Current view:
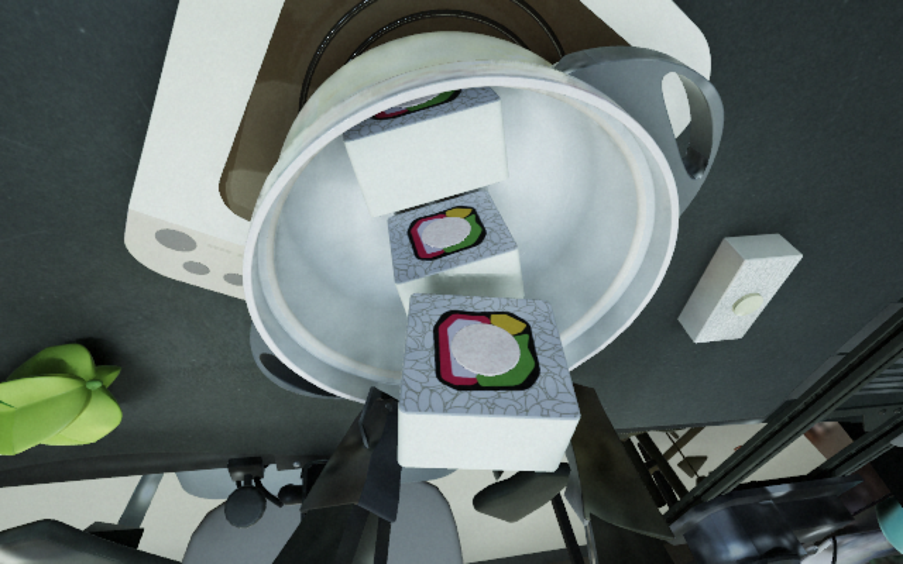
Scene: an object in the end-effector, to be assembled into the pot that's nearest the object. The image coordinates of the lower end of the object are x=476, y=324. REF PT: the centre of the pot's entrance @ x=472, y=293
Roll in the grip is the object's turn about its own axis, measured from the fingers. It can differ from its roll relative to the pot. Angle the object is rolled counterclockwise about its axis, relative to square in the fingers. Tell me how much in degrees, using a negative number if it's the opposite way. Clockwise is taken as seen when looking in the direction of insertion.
-16
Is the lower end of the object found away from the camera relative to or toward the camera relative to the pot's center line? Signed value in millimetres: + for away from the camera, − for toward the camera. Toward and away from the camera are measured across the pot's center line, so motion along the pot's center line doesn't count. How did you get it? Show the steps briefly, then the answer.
Leading end at x=476, y=324, pot at x=472, y=293
Gap along the axis ≈ 4.6 mm
Pushed straight in, it lands at x=472, y=312
Its miss has a component of 18.4 px away from the camera
Scale that way ≈ 2.44 px/mm
Offset = 18.4 / 2.44 = 7.5 mm
Answer: 7.5
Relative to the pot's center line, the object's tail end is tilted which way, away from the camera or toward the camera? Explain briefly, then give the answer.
If it were straight, the object would be seen about 50° from end-on
It's seen about 45° from end-on
Its tail end leans 50 - 45 = 5° toward the camera, so its leading end points away from the camera
Answer: Toward
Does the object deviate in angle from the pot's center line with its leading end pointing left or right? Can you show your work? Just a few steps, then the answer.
Leading end at x=476, y=324
30 mm back along its center line: x=483, y=418
If it were straight, that would be at x=504, y=421
The difference has a component of 19.4 px left
At about 4.41 px/mm, that's 19.4 / 4.41 = 4.4 mm
Its tail end leans asin(4.4 / 30) = 8° that way, so its leading end points right
Answer: Right
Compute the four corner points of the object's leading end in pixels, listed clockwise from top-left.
x=410, y=291, x=550, y=299, x=534, y=353, x=408, y=346
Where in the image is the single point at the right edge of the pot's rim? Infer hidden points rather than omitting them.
x=671, y=234
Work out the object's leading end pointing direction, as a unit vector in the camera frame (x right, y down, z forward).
[-0.01, -0.63, 0.77]
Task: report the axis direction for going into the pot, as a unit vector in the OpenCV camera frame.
[-0.18, -0.68, 0.72]
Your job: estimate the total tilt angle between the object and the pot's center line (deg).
10 deg
